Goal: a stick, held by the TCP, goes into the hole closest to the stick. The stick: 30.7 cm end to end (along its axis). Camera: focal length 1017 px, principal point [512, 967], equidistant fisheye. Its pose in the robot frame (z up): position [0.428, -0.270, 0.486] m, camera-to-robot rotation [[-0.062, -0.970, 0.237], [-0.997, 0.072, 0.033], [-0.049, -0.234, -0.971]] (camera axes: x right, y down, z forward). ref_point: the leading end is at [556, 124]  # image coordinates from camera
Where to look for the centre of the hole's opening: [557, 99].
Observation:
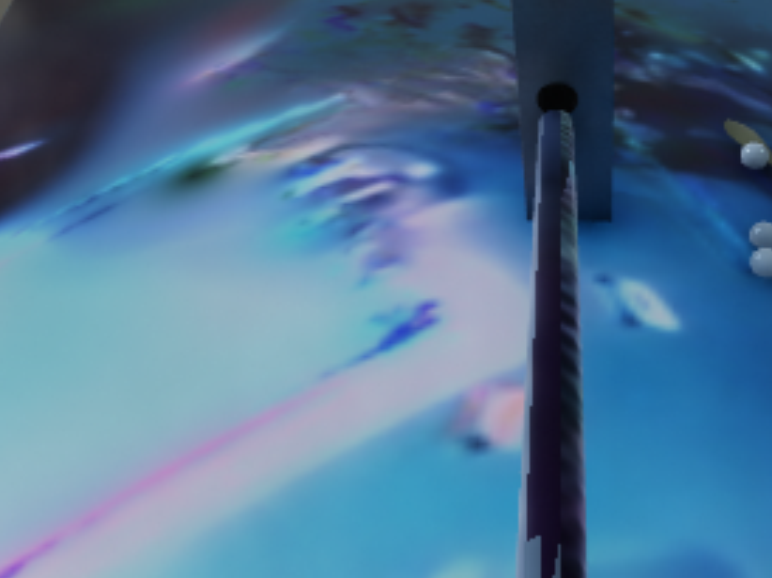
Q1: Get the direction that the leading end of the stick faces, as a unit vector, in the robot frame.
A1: [0.98, -0.09, -0.17]
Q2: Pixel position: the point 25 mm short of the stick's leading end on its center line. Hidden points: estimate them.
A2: [555, 150]
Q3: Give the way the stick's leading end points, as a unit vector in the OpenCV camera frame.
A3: [0.03, -0.92, 0.40]
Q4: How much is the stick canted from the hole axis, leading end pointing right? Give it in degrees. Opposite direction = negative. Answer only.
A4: -1
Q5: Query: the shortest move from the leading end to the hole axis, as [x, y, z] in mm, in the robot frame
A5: [-0.1, -0.5, 7.6]
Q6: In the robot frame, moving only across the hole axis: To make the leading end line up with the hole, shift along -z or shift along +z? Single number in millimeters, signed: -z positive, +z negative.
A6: -7.6
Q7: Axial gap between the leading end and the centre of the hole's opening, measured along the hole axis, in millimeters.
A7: 3.6 mm
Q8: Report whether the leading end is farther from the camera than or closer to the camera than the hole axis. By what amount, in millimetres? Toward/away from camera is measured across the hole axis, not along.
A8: 7.6 mm farther
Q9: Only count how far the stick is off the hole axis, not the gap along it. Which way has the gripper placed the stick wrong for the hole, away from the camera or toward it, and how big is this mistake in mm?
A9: Away from the camera, 7.6 mm.
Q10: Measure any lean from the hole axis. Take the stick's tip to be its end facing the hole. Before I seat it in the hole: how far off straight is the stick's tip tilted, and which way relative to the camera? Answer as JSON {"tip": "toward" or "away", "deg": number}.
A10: {"tip": "away", "deg": 10}
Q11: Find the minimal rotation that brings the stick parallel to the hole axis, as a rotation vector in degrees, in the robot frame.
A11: [-1, -10, -2]
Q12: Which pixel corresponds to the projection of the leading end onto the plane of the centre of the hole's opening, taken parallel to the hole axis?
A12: [556, 119]
